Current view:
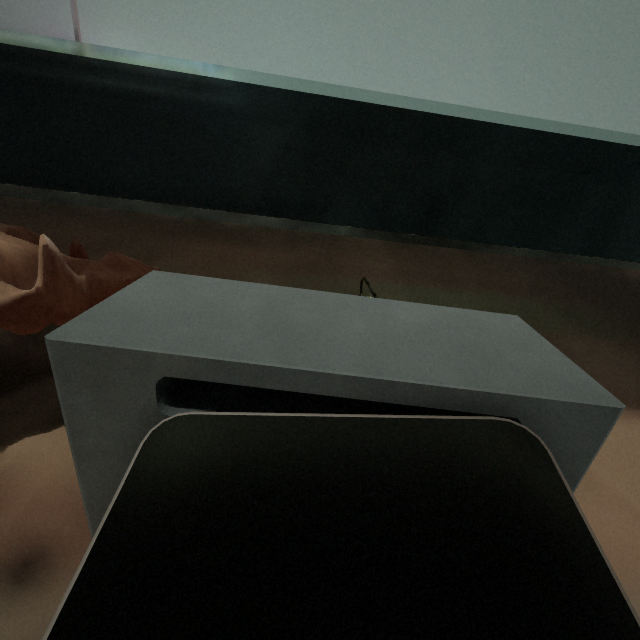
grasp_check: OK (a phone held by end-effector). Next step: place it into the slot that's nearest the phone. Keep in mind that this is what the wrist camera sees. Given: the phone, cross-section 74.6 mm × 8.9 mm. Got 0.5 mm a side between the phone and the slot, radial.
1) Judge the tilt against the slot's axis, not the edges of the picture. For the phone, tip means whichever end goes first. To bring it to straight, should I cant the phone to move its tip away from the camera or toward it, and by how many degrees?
Tip away from the camera, 13.2°

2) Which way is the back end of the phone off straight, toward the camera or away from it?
Away from the camera, by 13.2°.

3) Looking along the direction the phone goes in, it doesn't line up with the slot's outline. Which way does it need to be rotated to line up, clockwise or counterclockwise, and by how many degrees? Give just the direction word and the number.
clockwise 7.8

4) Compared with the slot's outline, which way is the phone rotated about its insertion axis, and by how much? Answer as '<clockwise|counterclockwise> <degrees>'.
counterclockwise 7.8

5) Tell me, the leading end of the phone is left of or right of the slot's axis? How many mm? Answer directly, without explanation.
0.1 mm right

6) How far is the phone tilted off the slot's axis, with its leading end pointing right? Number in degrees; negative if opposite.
1.0

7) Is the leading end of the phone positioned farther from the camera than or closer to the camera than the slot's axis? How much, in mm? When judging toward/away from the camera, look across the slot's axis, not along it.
0.0 mm
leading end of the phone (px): (339, 422)
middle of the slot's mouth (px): (339, 417)
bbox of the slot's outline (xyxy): [157, 378, 521, 453]
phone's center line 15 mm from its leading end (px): (340, 496)
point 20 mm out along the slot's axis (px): (341, 502)
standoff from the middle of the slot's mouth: 1.5 mm
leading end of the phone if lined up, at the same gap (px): (339, 422)
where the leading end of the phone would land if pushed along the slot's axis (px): (339, 417)
